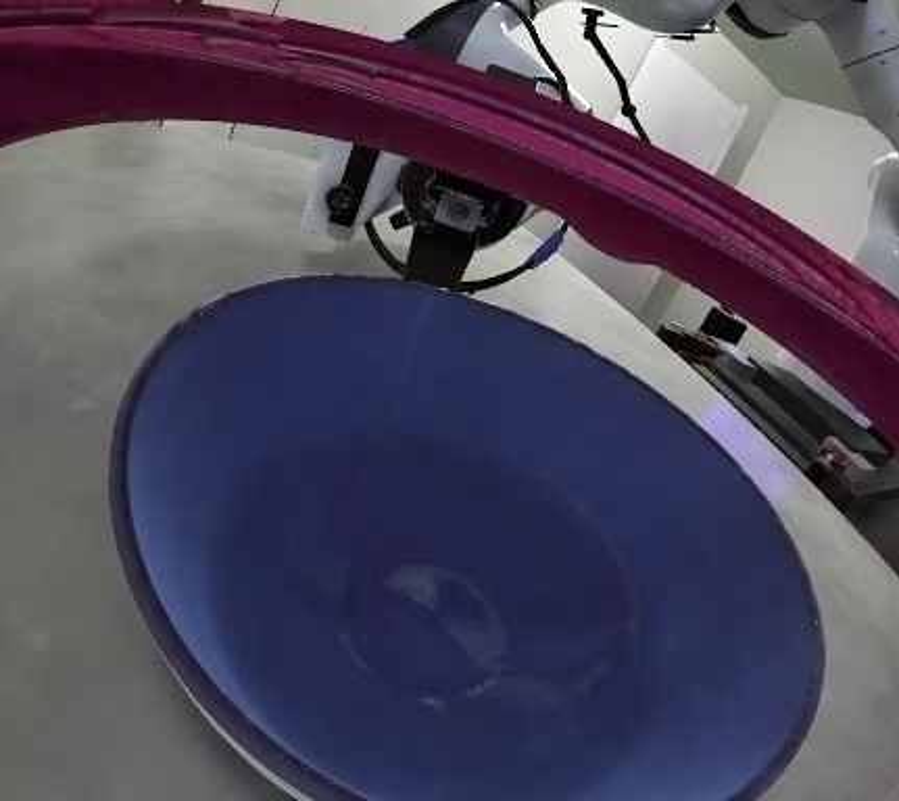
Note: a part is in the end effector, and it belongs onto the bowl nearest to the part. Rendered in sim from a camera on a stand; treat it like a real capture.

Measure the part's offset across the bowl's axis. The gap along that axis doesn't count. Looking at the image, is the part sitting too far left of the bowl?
Yes
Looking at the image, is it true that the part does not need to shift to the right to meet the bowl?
No
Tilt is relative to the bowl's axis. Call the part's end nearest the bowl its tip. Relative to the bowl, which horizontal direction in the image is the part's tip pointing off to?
Right
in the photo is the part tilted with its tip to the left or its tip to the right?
right
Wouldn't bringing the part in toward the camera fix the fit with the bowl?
No
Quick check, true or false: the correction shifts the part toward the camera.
False
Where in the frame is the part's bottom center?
(493, 267)
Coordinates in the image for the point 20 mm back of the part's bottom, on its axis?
(542, 154)
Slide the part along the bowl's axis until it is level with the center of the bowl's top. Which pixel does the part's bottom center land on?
(433, 407)
